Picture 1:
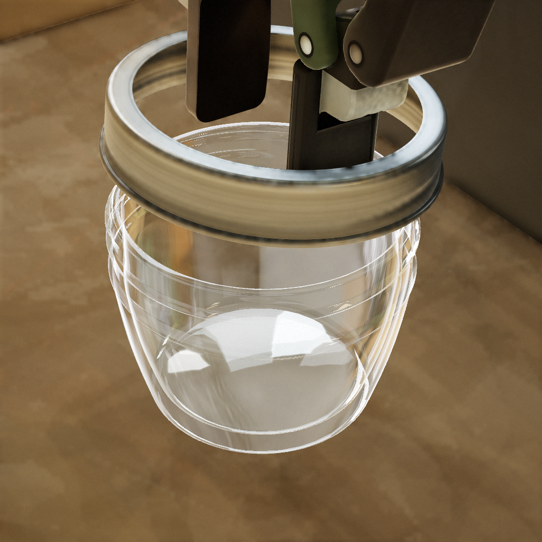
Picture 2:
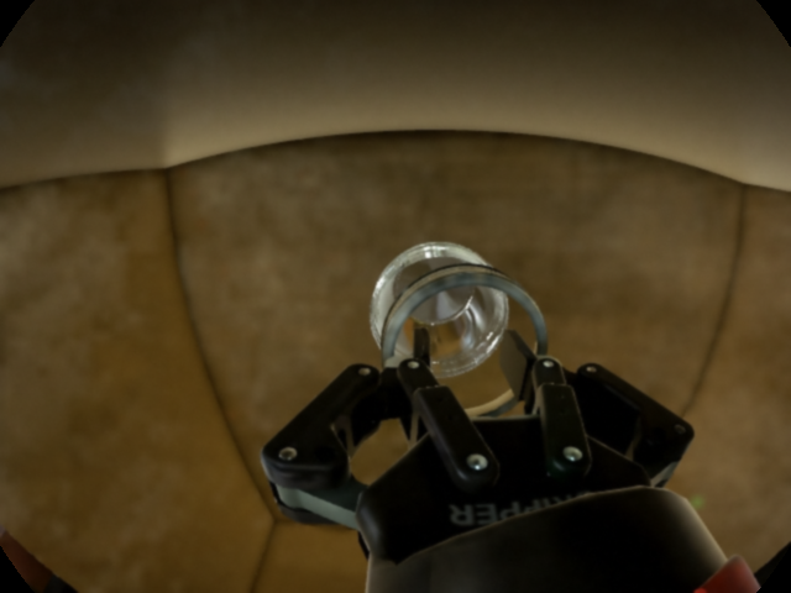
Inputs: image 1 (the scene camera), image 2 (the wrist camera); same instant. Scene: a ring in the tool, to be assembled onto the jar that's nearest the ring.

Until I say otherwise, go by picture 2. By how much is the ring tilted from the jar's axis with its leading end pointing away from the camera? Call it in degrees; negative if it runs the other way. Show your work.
Leading end at x=462, y=344
10 mm back along its center line: x=465, y=352
If it were straight, that would be at x=465, y=353
The difference has a component of 1.5 px nearer to the camera
At about 1.65 px/mm, that's 1.5 / 1.65 = 0.9 mm
Its rear end leans asin(0.9 / 10) = 5° that way, so its leading end points further from the camera
So: 5
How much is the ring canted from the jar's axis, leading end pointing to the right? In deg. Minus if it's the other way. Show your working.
Leading end at x=462, y=344
10 mm back along its center line: x=465, y=352
If it were straight, that would be at x=465, y=353
The difference has a component of 0.6 px to the right
At about 1.95 px/mm, that's 0.6 / 1.95 = 0.3 mm
Its rear end leans asin(0.3 / 10) = 2° that way, so its leading end points to the left
So: -2
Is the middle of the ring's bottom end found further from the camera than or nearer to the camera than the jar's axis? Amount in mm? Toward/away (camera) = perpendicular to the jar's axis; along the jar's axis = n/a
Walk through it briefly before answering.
Picture 2: leading end at x=462, y=344, jar at x=441, y=320
Picture 1: leading end at x=271, y=155, jar at x=263, y=200
Let g be the gap along the axis, d the offset away from picture 2's camera, and s the offset to the right in picture 2
s ≈ 8.3 mm
In picture 2 it looks 15.2 mm out along the axis: 0.43 g + 0.9 d - 0.05 s = 15.2
In picture 1 it looks 11.7 mm out along the axis: 0.83 g - 0.44 d - 0.35 s = 11.7
Solving: g = 21.4 mm, d = 7.1 mm
So: 7.1 mm further
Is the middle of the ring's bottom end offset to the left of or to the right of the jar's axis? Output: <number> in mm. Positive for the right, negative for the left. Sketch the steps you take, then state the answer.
Leading end at x=462, y=344, jar at x=441, y=320
Gap along the axis ≈ 21.4 mm
Pushed straight on, it lands at x=457, y=327
Its miss has a component of 13.9 px to the right
Scale that way ≈ 1.68 px/mm
Offset = 13.9 / 1.68 = 8.3 mm
So: 8.3
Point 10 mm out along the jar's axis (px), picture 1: x=263, y=169
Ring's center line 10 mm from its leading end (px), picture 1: x=275, y=120
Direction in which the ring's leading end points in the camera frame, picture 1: [-0.09, 0.83, 0.56]
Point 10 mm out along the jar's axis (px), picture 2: x=443, y=327
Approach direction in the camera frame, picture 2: [0.04, -0.35, 0.94]
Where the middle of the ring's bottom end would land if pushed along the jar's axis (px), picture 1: x=270, y=223
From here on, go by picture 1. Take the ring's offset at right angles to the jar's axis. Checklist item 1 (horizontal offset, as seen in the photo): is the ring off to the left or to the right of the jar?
Right
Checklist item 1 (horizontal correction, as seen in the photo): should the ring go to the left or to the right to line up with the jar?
Left
